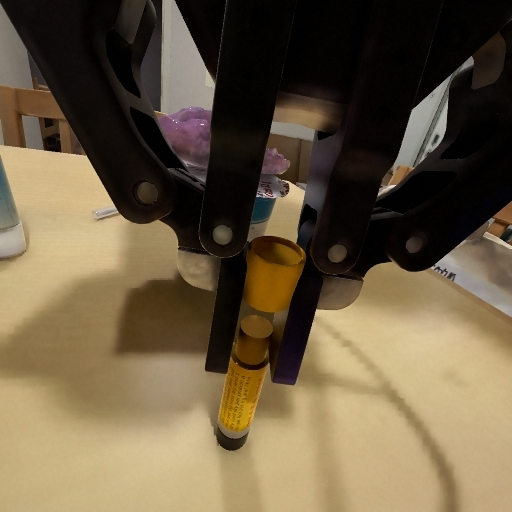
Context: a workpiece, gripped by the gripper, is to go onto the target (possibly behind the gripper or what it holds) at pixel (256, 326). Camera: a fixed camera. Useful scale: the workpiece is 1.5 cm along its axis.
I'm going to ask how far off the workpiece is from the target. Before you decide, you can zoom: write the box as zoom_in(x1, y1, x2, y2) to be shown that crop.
zoom_in(120, 210, 360, 450)
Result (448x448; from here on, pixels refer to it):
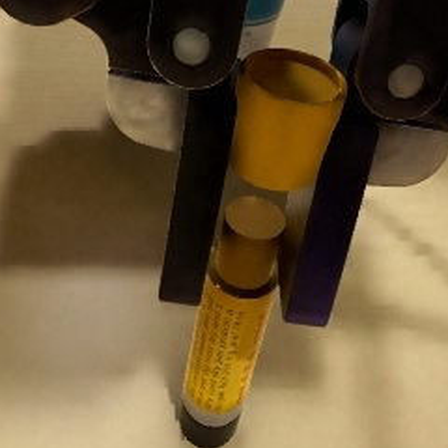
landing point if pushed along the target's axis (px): [250, 249]
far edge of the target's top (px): [260, 197]
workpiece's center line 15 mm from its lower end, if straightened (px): [293, 71]
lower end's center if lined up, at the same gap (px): [276, 129]
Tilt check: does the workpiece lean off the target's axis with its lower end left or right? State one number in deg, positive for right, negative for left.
-1
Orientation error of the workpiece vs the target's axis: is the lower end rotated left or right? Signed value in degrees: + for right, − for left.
-1
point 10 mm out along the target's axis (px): [265, 174]
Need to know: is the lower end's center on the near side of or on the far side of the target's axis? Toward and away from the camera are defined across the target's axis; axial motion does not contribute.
near side
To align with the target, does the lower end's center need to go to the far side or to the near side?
far side
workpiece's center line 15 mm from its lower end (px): [294, 75]
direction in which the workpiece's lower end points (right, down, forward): [-0.18, 0.83, 0.52]
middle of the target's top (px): [255, 216]
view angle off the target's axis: 49°
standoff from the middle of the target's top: 19.7 mm
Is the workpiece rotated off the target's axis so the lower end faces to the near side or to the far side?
far side
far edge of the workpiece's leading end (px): [279, 129]
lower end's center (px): [272, 157]
